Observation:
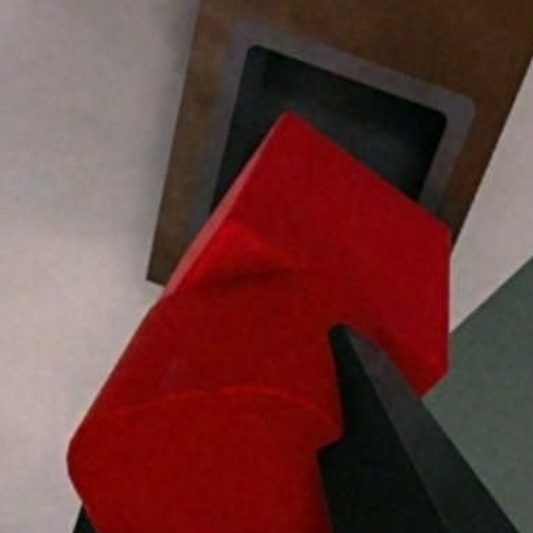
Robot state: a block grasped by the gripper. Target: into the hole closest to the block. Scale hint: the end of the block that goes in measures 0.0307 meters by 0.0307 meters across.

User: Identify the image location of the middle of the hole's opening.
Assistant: (319, 176)
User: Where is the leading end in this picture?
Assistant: (313, 244)
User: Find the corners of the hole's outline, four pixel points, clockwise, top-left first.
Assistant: (249, 41), (450, 115), (381, 296), (205, 229)
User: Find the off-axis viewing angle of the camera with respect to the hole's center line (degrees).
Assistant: 22°
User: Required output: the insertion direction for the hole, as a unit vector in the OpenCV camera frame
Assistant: [0.23, -0.47, 0.85]
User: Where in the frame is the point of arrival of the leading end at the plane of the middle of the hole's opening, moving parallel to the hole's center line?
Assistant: (321, 232)
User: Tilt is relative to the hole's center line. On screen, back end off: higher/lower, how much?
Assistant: Lower, 5°
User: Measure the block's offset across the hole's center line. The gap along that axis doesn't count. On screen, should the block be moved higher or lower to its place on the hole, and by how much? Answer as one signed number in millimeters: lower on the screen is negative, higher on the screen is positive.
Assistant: +9.2 mm
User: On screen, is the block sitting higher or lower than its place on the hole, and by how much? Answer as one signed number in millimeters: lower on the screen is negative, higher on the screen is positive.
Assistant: -9.2 mm
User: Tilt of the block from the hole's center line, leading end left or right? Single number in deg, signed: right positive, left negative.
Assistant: -6
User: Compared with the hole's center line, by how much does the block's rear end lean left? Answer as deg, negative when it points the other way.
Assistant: -6
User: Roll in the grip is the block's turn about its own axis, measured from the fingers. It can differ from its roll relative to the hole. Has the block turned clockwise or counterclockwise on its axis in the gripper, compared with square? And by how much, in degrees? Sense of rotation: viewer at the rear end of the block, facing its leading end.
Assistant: counterclockwise, 21°
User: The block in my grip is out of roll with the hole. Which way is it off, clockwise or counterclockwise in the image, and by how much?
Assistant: Clockwise, by 19°.
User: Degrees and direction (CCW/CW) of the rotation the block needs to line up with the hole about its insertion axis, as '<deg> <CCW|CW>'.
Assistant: 19 CCW
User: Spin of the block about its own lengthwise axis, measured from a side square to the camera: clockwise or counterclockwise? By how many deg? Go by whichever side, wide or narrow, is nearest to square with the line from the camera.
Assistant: clockwise, 19°
